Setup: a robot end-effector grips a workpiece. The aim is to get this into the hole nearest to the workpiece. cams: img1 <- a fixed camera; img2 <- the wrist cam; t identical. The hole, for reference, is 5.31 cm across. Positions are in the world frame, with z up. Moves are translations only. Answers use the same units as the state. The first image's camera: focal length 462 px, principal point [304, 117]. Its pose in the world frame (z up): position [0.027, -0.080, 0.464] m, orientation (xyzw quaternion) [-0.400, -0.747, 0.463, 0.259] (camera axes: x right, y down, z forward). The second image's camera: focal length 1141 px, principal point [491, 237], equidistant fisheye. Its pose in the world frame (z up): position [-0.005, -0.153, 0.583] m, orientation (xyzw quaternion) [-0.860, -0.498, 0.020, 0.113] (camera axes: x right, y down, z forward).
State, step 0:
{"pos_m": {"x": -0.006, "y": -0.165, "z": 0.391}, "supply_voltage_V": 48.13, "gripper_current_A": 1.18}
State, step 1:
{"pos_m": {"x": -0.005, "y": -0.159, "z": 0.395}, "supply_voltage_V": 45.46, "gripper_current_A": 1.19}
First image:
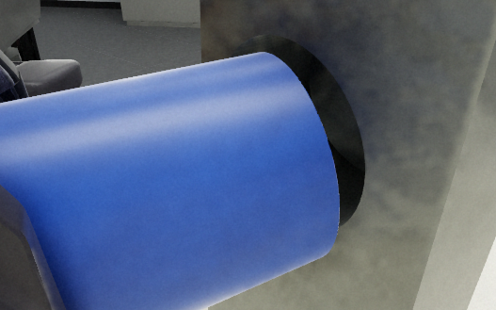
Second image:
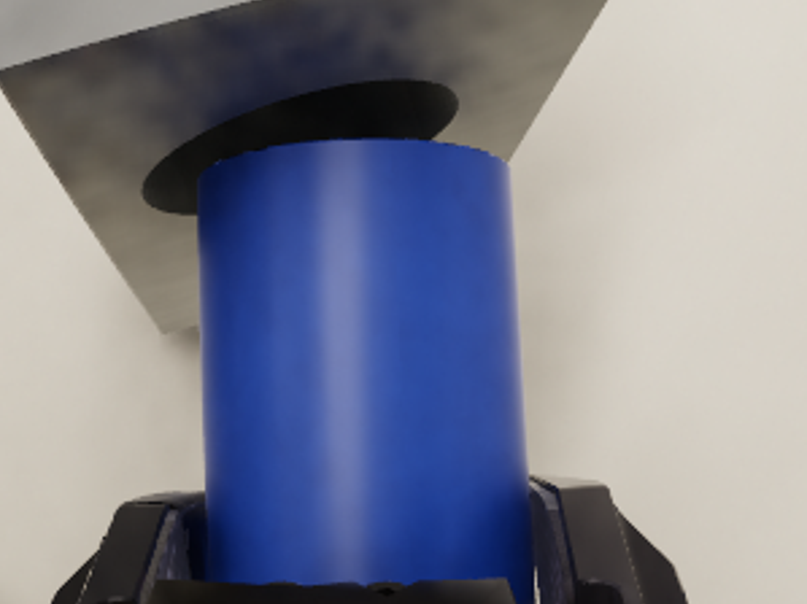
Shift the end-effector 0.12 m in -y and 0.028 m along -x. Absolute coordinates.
{"x": -0.033, "y": -0.279, "z": 0.395}
